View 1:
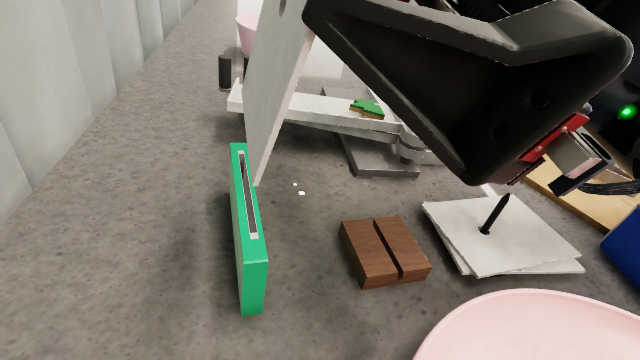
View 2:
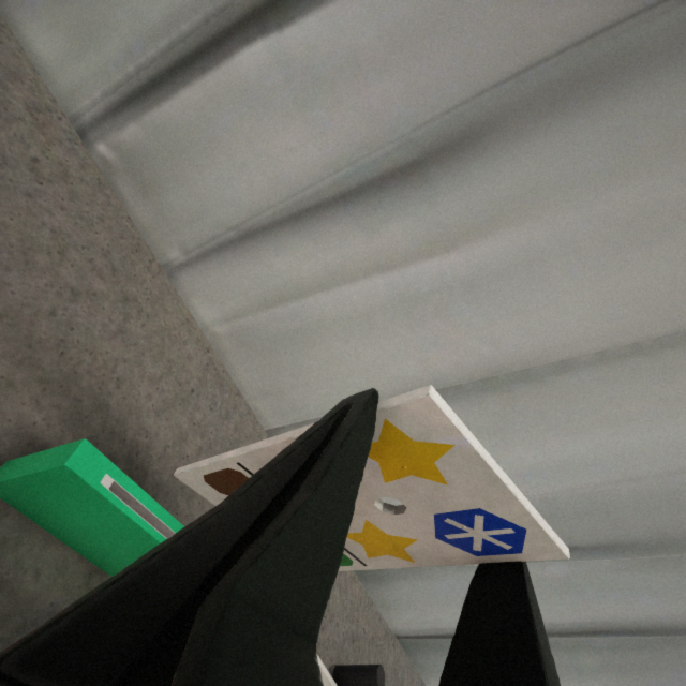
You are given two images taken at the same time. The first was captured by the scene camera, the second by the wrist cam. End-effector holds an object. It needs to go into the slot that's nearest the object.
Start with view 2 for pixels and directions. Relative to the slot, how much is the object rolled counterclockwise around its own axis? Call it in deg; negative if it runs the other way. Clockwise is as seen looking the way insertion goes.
0
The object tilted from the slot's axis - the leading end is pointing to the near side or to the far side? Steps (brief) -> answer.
If it were straight, the object would be seen about 53° from end-on
It's seen about 37° from end-on
Its rear end leans 53 - 37 = 16° to the near side, so its leading end points to the far side
=> far side
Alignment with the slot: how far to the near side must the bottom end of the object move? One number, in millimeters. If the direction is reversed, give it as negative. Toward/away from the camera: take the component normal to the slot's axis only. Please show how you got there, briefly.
View 2: leading end at [247, 524], slot at [172, 537]
View 1: leading end at [248, 133], slot at [246, 187]
Let g be the gap along the axis, d the offset away from view 2's camera, and s the offset downward in view 2
s ≈ -0.2 mm
In view 2 it looks 26.6 mm out along the axis: 0.7 g + 0.71 d = 26.6
In view 1 it looks -0.3 mm across the axis (right is positive): -0.68 d + 0.73 s = -0.3
Solving: g = 37.8 mm, d = 0.2 mm
=> 0.2
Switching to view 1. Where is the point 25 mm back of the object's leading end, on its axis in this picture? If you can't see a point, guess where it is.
[259, 95]
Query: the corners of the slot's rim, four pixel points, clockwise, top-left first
[238, 154], [244, 154], [257, 232], [249, 233]
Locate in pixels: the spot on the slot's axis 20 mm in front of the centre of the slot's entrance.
[247, 160]
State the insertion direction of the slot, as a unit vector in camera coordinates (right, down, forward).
[-0.17, 0.78, 0.60]
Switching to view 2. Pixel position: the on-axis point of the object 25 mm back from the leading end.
[291, 517]
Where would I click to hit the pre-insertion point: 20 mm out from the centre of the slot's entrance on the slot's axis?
[210, 531]
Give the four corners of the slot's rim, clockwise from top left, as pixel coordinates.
[113, 480], [224, 575], [221, 584], [108, 489]
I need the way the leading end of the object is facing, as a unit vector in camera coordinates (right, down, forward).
[-0.74, 0.34, 0.58]
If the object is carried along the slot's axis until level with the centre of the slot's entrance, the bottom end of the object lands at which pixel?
[172, 536]
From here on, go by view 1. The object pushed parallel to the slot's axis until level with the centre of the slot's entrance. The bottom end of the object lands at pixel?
[246, 187]
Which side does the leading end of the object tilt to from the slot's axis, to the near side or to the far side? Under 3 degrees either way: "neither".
far side
